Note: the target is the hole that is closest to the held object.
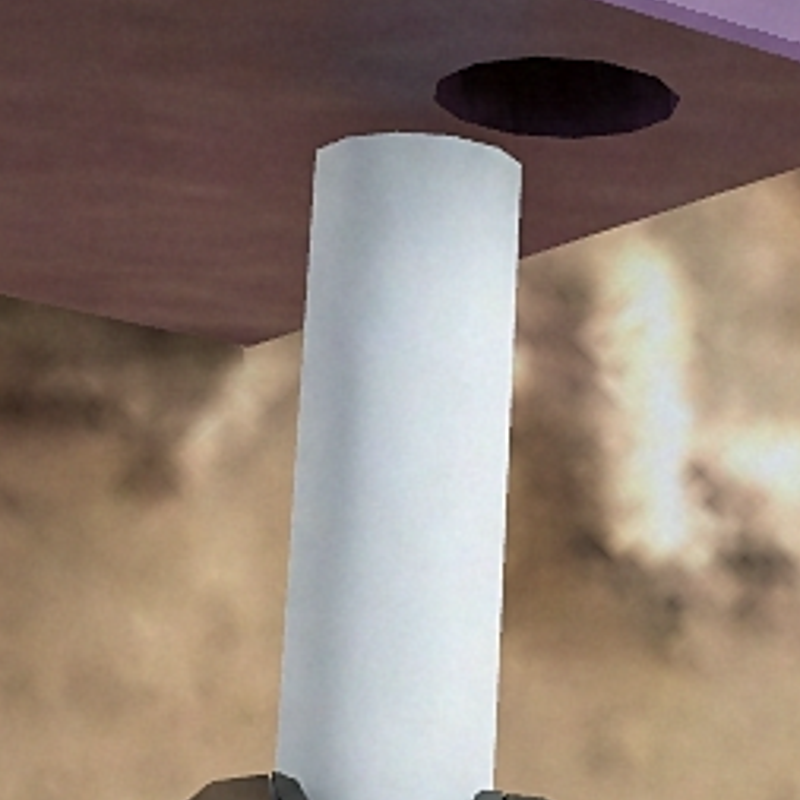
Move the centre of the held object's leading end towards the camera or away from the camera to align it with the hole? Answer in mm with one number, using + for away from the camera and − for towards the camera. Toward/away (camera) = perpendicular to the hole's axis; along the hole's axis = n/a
-0.4

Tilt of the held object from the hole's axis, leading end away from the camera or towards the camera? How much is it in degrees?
0°

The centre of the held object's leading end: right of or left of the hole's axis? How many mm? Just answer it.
5.1 mm left

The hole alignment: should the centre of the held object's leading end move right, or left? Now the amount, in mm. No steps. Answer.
5.1 mm right

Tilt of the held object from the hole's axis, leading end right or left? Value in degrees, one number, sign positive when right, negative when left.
0

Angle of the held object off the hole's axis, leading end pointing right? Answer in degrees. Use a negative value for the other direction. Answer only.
0

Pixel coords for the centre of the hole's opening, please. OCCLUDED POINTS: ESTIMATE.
[555, 99]

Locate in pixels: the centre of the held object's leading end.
[417, 165]

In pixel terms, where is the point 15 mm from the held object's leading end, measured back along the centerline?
[395, 554]

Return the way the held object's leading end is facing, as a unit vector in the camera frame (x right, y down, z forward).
[0.07, -0.97, 0.25]

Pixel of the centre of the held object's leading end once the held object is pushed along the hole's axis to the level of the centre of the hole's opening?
[421, 95]
